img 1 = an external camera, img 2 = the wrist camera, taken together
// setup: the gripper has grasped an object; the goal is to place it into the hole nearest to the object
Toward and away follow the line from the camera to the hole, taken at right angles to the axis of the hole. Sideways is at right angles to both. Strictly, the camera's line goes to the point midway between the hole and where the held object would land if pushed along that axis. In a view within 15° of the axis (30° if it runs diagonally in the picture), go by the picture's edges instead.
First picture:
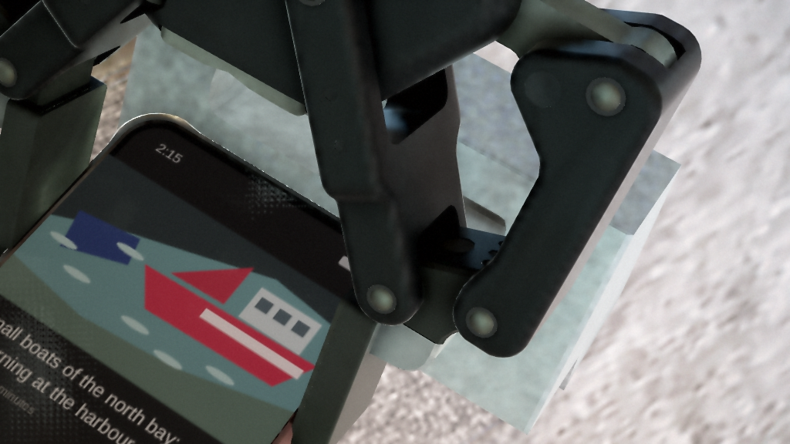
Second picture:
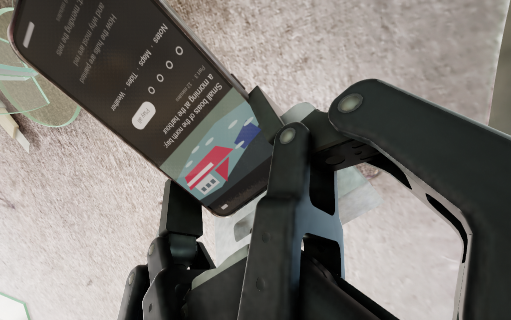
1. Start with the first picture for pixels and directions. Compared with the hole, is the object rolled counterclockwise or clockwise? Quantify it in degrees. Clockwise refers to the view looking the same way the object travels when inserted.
1 degree clockwise
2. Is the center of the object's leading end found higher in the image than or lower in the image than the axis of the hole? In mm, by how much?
5.9 mm higher
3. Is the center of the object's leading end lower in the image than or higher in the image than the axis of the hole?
Higher
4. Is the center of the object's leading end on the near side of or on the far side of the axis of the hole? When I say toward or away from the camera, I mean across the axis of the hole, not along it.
Far side
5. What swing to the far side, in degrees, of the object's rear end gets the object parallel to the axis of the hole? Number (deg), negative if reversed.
-23
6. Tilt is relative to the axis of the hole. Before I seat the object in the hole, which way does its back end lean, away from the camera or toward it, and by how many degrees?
Away from the camera, by 23 degrees.
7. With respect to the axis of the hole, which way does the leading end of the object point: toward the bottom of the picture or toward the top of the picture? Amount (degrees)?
9 degrees up
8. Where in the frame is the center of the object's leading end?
(283, 186)
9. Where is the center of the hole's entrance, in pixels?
(351, 163)
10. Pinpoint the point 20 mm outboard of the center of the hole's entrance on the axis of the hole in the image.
(308, 201)
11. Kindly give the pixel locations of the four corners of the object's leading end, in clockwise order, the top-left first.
(170, 105), (402, 246), (398, 268), (172, 130)
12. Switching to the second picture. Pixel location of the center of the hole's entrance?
(270, 208)
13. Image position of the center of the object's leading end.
(262, 192)
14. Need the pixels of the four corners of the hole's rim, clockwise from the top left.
(232, 225), (310, 169), (321, 186), (235, 243)
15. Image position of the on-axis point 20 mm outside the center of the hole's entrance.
(251, 200)
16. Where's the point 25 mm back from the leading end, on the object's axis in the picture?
(234, 167)
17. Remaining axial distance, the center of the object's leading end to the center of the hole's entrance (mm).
16.8 mm
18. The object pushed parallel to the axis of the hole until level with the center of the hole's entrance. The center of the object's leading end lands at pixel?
(277, 200)
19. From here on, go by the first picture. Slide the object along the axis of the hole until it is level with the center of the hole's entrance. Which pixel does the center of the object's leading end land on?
(320, 155)
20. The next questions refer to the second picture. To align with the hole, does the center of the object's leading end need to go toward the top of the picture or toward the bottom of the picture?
Down
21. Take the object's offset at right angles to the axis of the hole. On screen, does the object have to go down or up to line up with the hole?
Down
